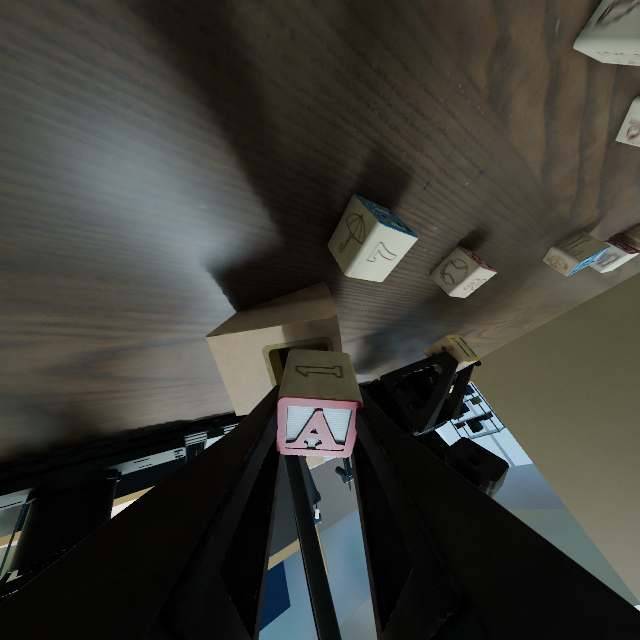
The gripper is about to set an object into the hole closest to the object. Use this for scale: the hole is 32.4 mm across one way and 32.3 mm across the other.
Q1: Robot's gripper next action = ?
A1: Tilt the object's rear end 4 degrees nearer to the camera, pivoting on its leading end. Twist it 15 degrees anticlockwise, as seen from its rear end. Shift the object 7.9 mm to the left and 4.9 mm further from the camera. Then guide it straight in.
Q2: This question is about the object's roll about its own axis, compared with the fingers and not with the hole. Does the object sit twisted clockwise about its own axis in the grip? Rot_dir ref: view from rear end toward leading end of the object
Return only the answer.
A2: Yes
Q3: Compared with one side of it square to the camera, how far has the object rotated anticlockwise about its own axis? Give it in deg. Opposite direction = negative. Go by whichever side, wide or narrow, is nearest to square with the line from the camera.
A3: -6
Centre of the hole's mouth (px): (302, 371)
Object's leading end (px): (317, 375)
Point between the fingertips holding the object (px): (316, 394)
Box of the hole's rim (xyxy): [266, 341, 335, 399]
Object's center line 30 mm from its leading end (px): (317, 429)
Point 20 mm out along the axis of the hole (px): (299, 396)
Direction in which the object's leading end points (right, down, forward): [-0.01, -0.40, 0.92]
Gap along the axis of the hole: 9.8 mm
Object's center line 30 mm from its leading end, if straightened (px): (316, 425)
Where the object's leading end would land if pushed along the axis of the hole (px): (317, 365)
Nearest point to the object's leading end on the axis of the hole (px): (301, 382)
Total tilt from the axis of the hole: 4 degrees
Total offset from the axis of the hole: 9.3 mm
